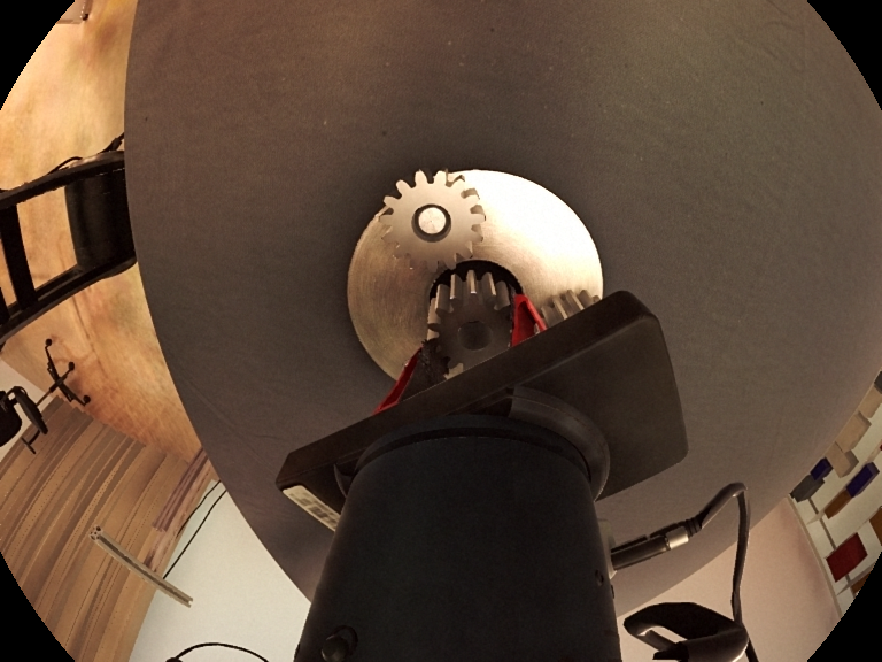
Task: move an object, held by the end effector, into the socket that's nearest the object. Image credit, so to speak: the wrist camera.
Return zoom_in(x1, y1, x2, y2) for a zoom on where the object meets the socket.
zoom_in(380, 200, 550, 370)
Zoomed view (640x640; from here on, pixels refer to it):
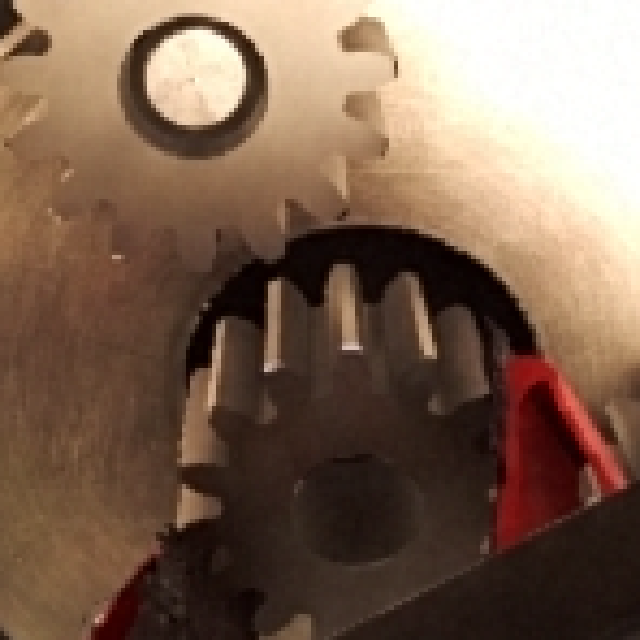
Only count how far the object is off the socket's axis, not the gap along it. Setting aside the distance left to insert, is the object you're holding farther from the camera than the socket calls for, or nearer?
Nearer
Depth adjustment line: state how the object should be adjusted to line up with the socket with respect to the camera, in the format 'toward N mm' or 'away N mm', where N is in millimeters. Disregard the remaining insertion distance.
away 1.8 mm
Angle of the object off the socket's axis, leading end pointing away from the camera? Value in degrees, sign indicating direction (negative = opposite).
-1
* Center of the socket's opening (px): (363, 401)
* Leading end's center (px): (348, 411)
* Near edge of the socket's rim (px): (350, 226)
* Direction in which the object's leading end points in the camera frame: [0.04, -0.52, 0.85]
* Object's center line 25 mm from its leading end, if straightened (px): (353, 510)
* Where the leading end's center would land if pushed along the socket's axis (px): (347, 390)
